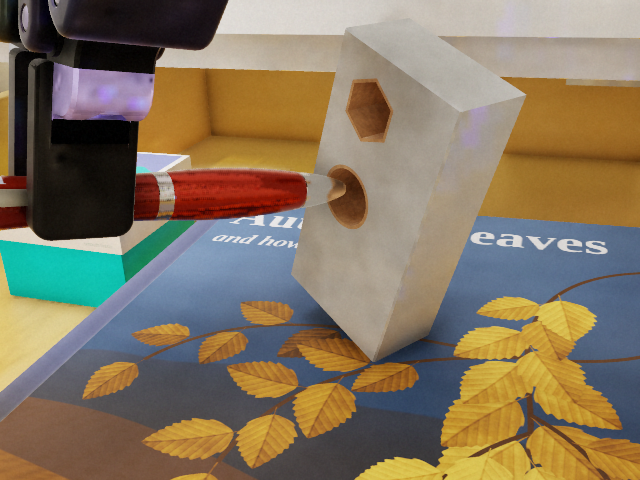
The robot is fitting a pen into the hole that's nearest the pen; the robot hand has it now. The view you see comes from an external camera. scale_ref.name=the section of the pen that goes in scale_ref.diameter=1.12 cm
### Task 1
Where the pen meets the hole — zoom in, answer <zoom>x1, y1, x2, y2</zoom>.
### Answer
<zoom>220, 110, 390, 280</zoom>
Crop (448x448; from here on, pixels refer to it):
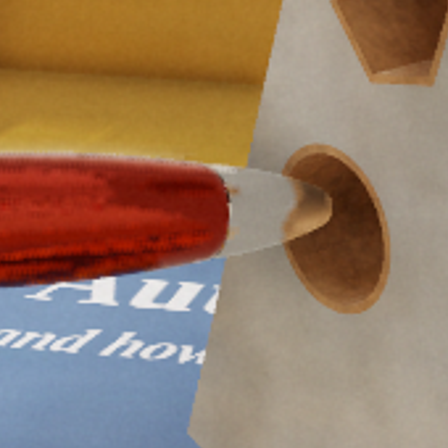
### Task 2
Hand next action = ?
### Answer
Swing the pen's back end 12° toward the bottom of the picture, pivoting on its leading end. Shift the pen 3 mm toward the bottom of the picture. Then push it straight in.
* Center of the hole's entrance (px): (331, 229)
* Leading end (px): (323, 206)
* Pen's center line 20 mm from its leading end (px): (163, 213)
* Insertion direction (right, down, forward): [0.78, -0.27, 0.56]
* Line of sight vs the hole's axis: 53°
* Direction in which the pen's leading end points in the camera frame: [0.83, -0.07, 0.55]
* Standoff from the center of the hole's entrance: 1 mm
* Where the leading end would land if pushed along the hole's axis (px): (327, 205)
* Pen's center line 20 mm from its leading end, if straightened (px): (173, 252)
